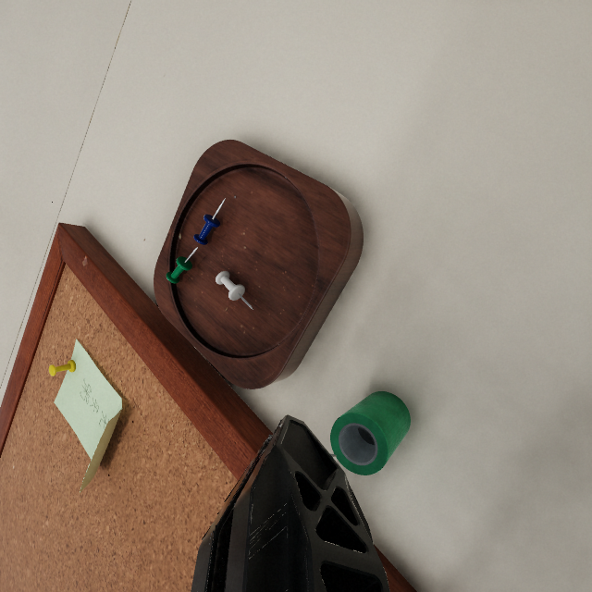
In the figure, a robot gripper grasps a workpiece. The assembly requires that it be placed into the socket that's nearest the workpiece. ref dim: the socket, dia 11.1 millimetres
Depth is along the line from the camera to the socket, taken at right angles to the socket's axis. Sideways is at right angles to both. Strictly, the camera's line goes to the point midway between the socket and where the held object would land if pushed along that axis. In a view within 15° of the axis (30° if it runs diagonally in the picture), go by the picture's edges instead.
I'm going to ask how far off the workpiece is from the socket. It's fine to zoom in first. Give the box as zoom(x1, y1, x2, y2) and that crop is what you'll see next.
zoom(300, 410, 400, 510)
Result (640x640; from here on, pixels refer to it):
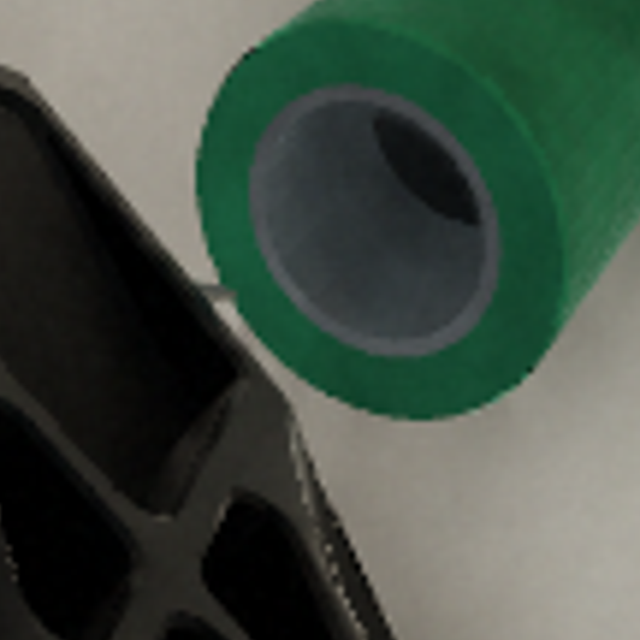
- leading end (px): [238, 294]
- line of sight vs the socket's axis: 31 deg
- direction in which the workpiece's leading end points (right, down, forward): [0.76, 0.30, 0.58]
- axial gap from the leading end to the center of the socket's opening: 4.0 mm
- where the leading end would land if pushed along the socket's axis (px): [272, 261]

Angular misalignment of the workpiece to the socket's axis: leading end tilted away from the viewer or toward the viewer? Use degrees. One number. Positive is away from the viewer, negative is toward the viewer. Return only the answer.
0

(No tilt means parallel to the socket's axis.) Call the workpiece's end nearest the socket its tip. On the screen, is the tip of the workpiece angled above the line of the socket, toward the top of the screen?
No

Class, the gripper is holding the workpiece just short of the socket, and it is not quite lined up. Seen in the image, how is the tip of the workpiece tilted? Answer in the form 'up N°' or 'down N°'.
down 28°

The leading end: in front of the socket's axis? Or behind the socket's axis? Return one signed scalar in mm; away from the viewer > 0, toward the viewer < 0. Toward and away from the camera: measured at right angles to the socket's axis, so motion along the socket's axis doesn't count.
5.7

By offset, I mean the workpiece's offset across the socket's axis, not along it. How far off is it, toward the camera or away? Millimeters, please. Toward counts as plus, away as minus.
-5.7 mm
